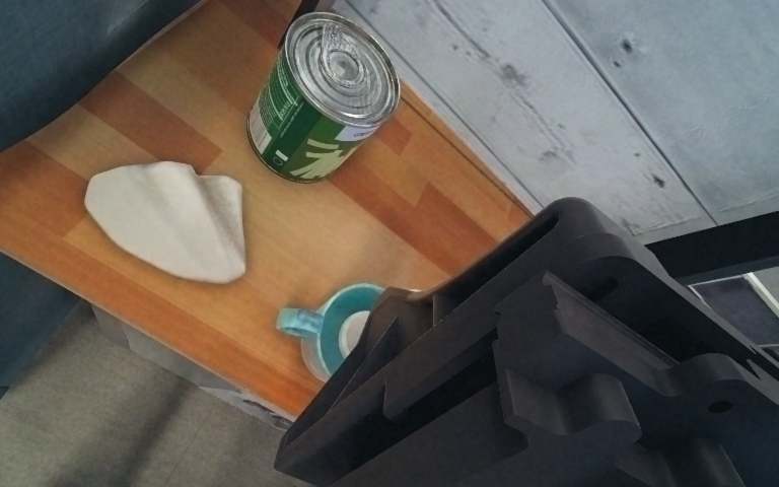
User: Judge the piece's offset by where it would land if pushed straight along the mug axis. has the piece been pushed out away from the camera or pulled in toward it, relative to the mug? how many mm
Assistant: pulled in toward the camera, 5.0 mm
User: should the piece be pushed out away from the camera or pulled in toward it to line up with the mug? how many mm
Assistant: pushed out away from the camera, 5.0 mm
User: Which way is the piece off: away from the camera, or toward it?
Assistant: toward
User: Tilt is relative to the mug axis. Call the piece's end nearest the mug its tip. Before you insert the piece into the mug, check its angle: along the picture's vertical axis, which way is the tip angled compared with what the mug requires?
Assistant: Down
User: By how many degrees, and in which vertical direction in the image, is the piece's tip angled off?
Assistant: 3° down
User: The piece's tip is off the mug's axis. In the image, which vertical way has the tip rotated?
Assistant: Down
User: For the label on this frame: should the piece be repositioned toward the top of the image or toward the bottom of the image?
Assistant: Top
